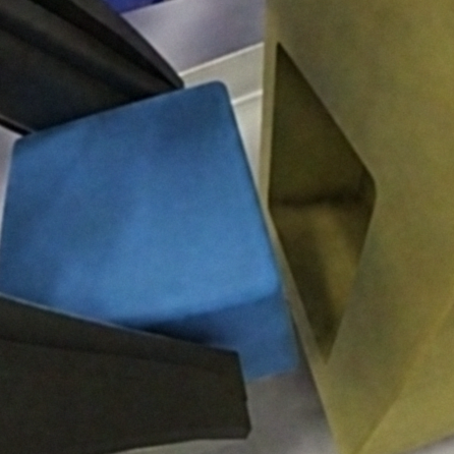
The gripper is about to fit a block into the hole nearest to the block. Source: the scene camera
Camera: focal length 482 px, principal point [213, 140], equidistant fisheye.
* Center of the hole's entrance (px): [303, 200]
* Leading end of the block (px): [265, 230]
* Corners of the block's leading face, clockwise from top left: [223, 73], [284, 287], [301, 369], [256, 201]
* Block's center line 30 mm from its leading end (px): [89, 273]
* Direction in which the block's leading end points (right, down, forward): [0.96, -0.26, -0.04]
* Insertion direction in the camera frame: [0.99, -0.11, 0.12]
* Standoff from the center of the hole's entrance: 8 mm
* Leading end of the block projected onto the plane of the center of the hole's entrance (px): [311, 223]
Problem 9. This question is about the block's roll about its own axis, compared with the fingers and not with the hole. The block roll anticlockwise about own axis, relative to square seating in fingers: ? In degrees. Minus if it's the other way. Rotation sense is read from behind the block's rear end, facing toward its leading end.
-1
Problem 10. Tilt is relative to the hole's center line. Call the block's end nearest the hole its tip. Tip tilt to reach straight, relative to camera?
11° away from the camera.
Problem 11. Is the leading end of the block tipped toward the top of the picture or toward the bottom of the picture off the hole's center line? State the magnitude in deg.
Up, 7°
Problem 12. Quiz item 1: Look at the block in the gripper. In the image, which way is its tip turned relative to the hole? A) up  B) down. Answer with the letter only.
A
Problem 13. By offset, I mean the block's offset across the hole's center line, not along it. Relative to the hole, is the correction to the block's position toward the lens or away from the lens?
Away from the lens
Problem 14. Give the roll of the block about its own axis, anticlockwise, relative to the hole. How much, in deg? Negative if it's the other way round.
-11
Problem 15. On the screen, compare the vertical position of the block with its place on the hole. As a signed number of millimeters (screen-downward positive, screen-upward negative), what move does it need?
-4 mm
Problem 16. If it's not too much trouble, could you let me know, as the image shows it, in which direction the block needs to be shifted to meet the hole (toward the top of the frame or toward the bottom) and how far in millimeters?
Toward the top of the frame, 4 mm
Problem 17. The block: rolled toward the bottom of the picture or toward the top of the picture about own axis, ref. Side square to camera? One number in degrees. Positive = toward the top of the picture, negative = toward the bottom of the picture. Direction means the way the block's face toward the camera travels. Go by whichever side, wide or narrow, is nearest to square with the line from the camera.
32
